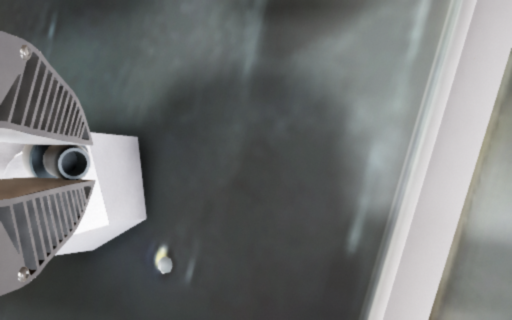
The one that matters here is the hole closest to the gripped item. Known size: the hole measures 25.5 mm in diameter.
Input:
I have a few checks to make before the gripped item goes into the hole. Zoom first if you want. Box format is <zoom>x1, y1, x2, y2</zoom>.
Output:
<zoom>0, 80, 200, 280</zoom>
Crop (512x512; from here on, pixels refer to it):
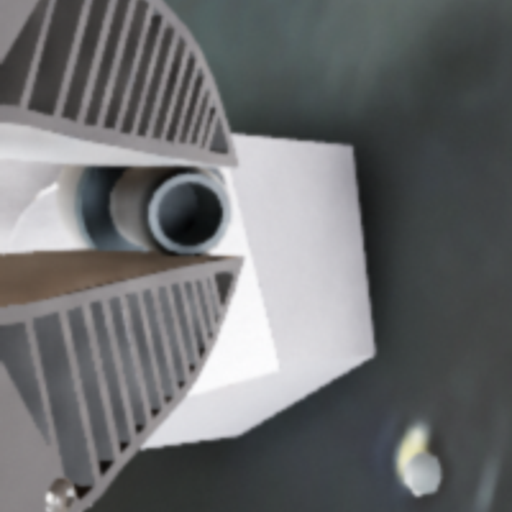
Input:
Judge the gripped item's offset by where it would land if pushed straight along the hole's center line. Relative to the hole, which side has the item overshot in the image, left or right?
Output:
Right
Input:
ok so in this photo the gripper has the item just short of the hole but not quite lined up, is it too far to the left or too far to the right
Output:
too far to the right
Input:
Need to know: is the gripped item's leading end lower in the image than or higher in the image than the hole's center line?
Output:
higher
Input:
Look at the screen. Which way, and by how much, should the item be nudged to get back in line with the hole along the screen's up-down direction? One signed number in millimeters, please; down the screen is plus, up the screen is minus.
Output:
+8.7 mm
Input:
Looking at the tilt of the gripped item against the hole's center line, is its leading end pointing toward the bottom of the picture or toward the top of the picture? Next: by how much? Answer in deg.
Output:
8 degrees up
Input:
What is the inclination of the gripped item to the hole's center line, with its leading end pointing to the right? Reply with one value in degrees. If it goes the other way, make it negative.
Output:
-6
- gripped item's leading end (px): (130, 197)
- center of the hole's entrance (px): (105, 260)
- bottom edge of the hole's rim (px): (102, 351)
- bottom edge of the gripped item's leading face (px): (126, 269)
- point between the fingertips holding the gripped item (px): (138, 209)
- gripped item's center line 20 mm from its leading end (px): (167, 207)
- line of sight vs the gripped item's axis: 13 degrees
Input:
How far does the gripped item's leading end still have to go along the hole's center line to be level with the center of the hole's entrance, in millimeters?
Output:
Can't tell exactly when looking along the axis: probably 0 to 10 mm. A look from the side would help.
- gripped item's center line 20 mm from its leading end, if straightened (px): (150, 185)
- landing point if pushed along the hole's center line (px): (127, 199)
